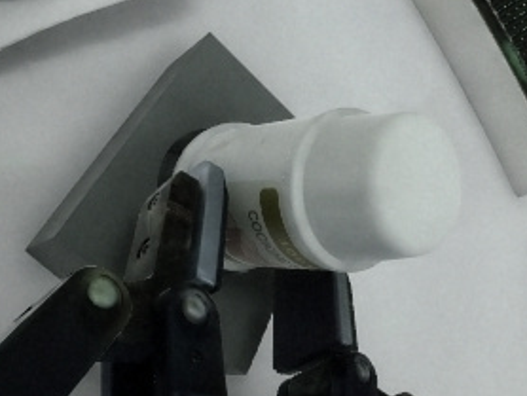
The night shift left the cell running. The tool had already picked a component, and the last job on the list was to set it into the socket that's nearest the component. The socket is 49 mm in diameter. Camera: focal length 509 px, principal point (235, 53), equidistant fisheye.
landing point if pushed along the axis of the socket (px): (216, 204)
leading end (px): (236, 196)
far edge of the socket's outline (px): (273, 179)
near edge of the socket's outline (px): (164, 222)
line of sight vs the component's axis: 32°
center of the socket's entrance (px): (223, 199)
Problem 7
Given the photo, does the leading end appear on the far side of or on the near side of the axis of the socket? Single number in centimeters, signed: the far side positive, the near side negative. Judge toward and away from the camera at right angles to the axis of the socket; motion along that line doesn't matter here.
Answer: -0.36
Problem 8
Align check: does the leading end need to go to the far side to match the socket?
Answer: yes
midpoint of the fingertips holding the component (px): (249, 218)
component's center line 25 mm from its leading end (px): (287, 193)
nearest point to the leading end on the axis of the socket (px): (243, 191)
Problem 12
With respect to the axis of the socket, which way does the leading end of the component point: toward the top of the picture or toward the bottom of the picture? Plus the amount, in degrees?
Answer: 10° up
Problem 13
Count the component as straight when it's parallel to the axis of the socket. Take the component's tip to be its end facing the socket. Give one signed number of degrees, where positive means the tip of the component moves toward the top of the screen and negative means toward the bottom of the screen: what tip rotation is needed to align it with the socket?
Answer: -10
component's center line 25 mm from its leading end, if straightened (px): (294, 172)
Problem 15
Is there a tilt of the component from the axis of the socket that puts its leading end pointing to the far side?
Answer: yes
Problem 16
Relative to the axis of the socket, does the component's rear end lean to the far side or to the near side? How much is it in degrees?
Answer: 11° to the near side
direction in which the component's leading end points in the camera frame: [-0.53, 0.27, 0.81]
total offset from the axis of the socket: 0.36 cm
